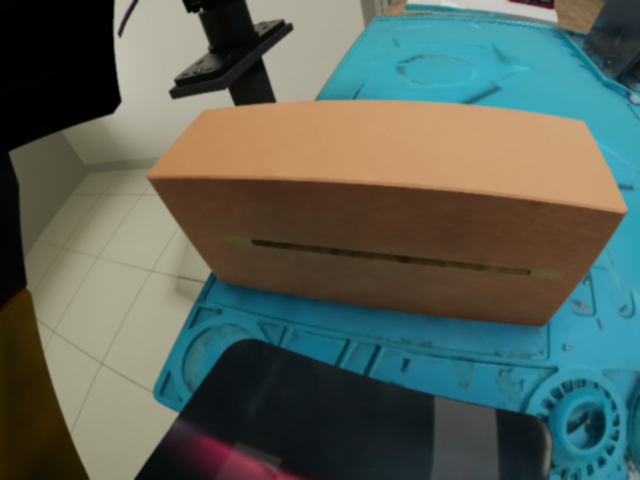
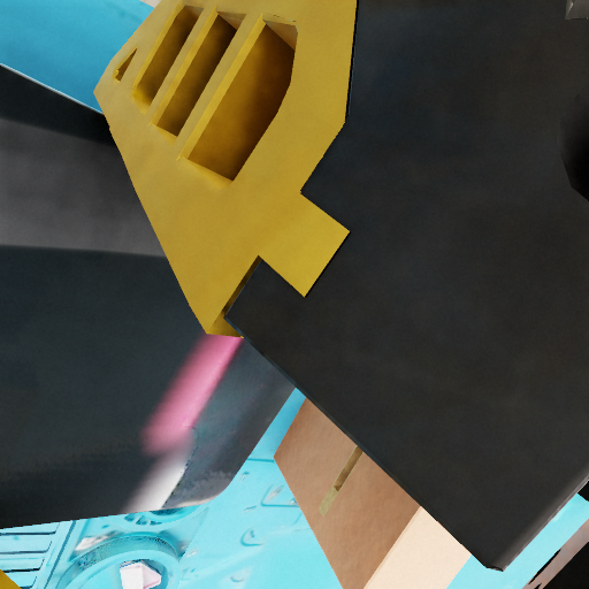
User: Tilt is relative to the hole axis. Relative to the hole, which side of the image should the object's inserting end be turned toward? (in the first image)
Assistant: Left
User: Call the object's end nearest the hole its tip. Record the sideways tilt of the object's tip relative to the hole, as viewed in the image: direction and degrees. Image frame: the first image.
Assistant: Right, 7°
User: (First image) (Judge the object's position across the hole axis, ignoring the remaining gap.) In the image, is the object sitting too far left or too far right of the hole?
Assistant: Right
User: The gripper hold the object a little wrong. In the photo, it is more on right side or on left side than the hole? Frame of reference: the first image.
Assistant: Right side
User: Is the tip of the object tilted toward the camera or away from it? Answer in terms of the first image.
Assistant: away
